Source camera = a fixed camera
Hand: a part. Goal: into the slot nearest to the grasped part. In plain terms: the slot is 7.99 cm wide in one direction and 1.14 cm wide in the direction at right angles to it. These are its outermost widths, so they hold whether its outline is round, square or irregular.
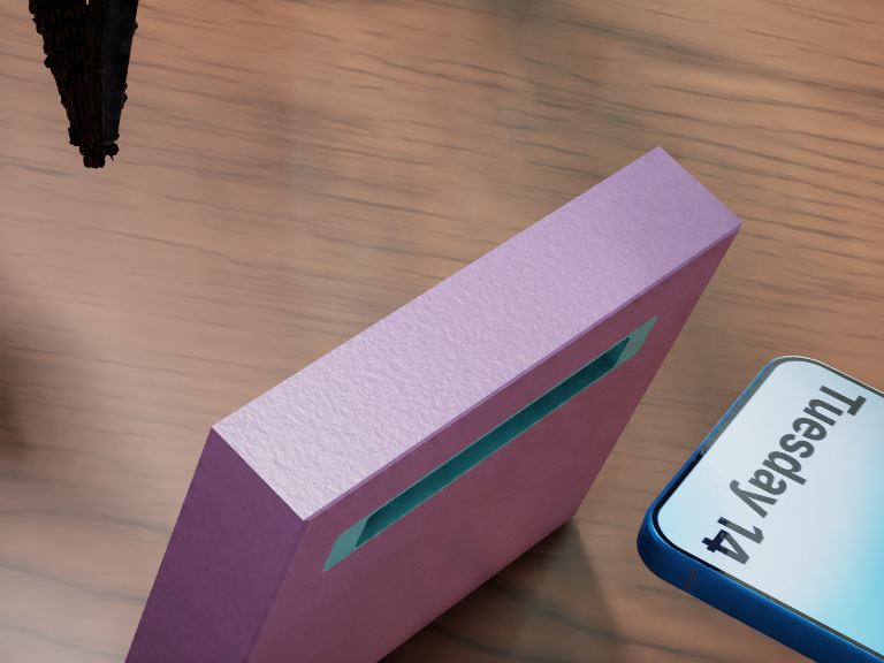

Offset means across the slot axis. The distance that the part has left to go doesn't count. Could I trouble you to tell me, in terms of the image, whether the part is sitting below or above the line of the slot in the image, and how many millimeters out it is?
Above, 27.3 mm

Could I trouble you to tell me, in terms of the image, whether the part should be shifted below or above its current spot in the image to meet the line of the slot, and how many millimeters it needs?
Below, 27.3 mm

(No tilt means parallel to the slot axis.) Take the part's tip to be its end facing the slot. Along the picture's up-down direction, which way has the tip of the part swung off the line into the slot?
Downward

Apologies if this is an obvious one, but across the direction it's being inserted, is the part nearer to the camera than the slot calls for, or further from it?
nearer

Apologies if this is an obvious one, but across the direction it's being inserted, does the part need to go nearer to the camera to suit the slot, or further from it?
further

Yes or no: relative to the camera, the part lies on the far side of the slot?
No
